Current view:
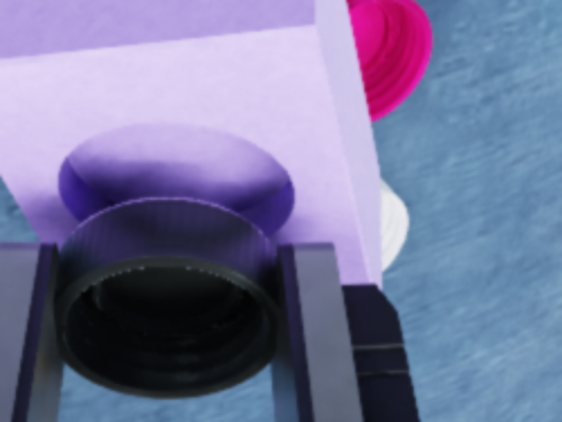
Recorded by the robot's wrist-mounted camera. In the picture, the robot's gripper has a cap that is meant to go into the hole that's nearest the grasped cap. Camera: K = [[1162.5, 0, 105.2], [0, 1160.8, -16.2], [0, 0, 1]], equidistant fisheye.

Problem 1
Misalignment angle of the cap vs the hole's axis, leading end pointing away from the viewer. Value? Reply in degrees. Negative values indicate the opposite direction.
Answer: 11
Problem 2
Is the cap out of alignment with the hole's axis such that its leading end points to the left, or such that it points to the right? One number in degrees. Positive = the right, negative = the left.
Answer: -4
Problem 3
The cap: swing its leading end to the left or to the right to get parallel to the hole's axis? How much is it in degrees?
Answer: 4 degrees right
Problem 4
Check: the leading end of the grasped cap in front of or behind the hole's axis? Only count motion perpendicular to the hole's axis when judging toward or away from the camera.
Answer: behind
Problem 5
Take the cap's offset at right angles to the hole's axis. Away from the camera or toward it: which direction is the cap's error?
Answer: Away from the camera.
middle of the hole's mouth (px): (175, 195)
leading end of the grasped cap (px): (167, 270)
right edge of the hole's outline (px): (294, 206)
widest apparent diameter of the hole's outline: 238 px
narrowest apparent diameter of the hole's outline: 133 px
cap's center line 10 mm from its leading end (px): (166, 331)
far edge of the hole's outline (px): (169, 256)
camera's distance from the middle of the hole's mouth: 14.6 cm
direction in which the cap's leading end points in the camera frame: [0.05, -0.57, 0.82]
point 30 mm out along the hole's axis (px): (152, 414)
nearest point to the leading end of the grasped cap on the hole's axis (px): (171, 232)
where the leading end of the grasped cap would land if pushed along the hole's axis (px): (171, 235)
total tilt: 11 degrees
